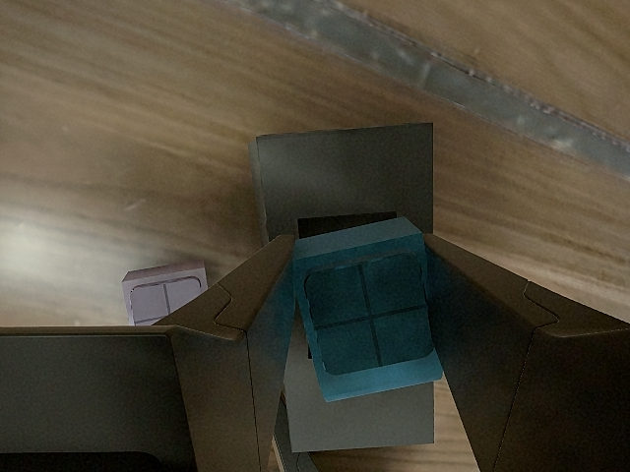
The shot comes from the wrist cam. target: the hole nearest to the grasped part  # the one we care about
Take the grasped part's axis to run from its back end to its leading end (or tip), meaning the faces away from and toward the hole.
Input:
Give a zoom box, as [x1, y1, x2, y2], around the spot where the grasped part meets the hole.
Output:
[230, 140, 530, 440]
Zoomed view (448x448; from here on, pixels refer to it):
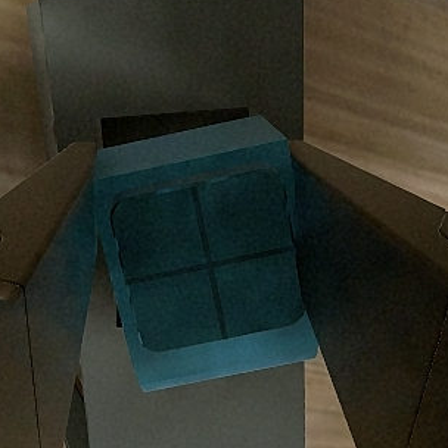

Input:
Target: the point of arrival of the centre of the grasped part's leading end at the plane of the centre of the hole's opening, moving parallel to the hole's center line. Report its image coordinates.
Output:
(189, 209)

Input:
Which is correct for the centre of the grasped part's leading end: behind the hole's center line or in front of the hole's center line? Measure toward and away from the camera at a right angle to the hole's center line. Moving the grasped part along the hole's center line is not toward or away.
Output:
In front

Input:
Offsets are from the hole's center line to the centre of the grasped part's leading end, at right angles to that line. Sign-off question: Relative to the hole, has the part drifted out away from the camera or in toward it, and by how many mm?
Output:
In toward the camera, 3 mm

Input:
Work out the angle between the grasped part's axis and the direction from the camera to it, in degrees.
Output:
24°

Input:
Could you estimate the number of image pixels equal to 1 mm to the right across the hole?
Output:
4.4

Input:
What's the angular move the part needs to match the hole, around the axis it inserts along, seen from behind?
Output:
8 degrees clockwise

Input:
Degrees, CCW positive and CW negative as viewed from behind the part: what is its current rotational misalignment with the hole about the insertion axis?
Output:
8°

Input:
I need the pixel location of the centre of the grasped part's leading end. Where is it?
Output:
(200, 250)

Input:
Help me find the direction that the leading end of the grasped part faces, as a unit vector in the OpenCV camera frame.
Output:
[-0.01, -0.24, 0.97]

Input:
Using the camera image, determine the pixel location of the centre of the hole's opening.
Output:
(184, 222)

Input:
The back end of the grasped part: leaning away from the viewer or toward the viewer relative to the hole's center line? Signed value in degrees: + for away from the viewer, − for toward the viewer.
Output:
-2

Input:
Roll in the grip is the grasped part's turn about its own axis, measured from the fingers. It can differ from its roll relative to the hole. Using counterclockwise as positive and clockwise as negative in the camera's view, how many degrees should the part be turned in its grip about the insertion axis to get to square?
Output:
-12°

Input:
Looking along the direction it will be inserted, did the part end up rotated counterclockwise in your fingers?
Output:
Yes

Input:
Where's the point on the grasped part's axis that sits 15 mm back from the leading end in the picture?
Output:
(211, 285)

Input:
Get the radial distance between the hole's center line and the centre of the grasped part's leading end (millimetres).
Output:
3 mm
